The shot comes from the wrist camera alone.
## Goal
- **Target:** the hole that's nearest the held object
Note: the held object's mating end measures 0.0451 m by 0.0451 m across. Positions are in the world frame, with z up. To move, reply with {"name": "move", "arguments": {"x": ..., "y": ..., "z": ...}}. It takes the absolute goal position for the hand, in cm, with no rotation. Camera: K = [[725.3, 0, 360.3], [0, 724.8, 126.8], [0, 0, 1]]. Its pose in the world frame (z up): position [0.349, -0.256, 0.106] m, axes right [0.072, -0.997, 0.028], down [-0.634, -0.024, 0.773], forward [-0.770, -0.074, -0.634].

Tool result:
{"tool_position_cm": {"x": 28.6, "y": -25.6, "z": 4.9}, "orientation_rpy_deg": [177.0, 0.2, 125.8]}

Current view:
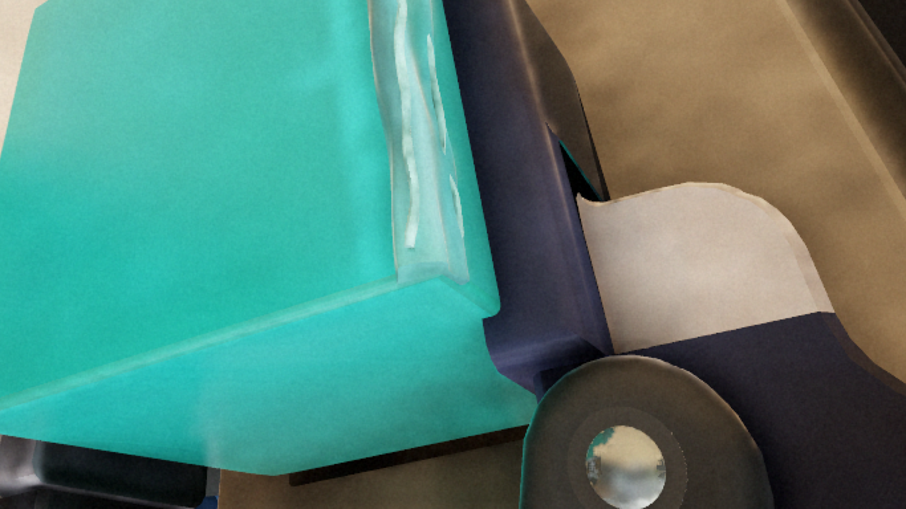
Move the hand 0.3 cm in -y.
{"name": "move", "arguments": {"x": 28.6, "y": -25.9, "z": 4.9}}

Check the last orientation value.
[177.0, 0.2, 125.8]
